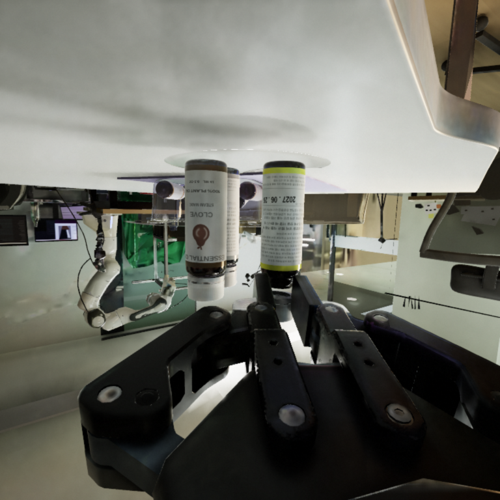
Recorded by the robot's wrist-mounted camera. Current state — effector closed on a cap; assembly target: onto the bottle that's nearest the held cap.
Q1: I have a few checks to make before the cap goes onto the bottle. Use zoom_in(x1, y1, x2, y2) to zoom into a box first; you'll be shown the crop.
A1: zoom_in(220, 240, 320, 340)
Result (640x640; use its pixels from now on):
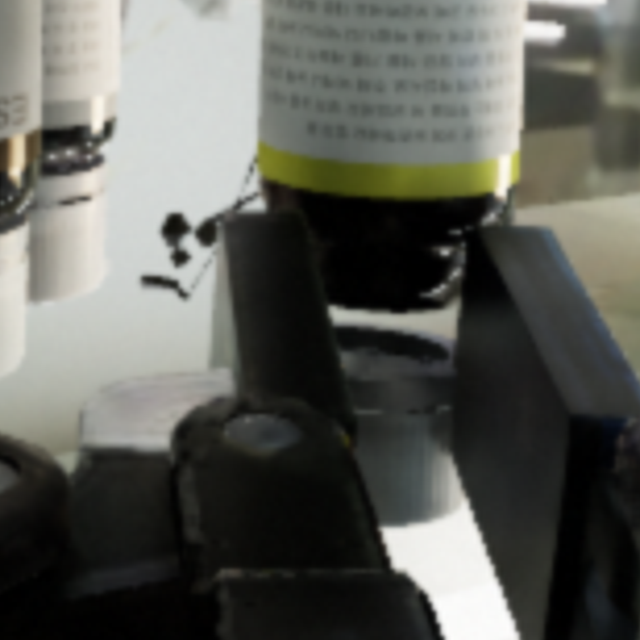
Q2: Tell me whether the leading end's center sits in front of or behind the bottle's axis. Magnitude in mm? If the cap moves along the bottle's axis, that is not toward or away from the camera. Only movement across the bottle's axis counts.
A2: 0 mm
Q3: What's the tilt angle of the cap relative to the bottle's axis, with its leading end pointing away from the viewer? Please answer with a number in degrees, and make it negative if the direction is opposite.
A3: 3
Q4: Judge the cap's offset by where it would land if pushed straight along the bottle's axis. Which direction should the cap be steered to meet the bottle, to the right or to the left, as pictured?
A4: It should be steered to the right.
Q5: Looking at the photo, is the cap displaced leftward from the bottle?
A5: Yes
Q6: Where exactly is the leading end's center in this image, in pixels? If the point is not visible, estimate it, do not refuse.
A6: (361, 346)
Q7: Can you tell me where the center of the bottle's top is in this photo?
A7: (382, 290)
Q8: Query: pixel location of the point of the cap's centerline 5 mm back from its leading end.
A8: (357, 399)
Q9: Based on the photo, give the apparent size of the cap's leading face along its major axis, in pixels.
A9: 233 px
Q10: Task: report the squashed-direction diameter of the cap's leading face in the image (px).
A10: 55 px
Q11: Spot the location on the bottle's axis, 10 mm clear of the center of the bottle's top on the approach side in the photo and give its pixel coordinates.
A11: (378, 395)
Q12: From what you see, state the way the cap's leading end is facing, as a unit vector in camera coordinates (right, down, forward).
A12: [0.05, -0.99, -0.09]
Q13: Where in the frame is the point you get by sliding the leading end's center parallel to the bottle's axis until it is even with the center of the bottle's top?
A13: (363, 290)
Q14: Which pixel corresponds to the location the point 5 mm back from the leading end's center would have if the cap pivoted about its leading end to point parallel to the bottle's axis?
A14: (359, 399)
